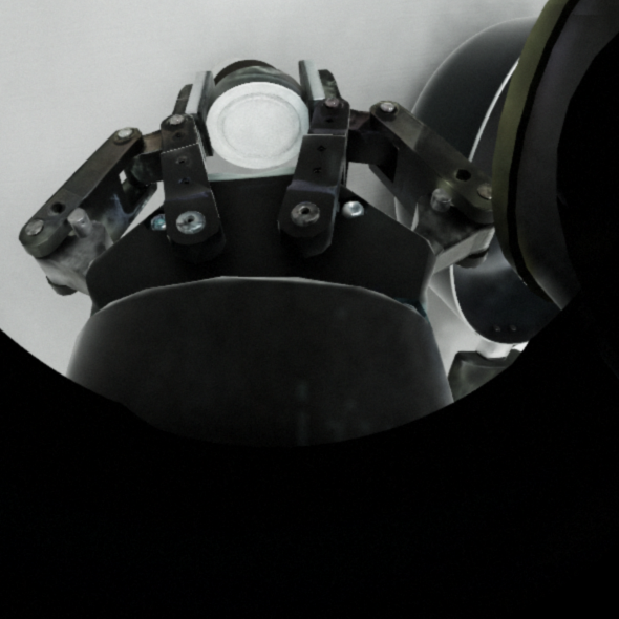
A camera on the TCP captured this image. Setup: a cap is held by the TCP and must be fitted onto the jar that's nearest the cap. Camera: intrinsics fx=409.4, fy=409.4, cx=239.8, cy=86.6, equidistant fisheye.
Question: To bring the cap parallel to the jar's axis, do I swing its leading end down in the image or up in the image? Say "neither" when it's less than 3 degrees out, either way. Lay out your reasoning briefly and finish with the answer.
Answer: Leading end at [257, 110]
10 mm back along its center line: [258, 125]
If it were straight, that would be at [261, 114]
The difference has a component of 11.3 px down in the image
At about 2.58 px/mm, that's 11.3 / 2.58 = 4.4 mm
Its back end leans asin(4.4 / 10) = 26° that way, so its leading end points up in the image
=> down
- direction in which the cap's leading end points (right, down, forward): [0.01, -0.51, 0.86]
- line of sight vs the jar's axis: 10 degrees

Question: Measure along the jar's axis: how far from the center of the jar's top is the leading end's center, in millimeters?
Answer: Hard to tell when looking along the axis: roughly 20 to 40 mm. A look from the side would settle it.
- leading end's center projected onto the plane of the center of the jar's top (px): [250, 102]
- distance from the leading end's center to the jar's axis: 0.2 mm
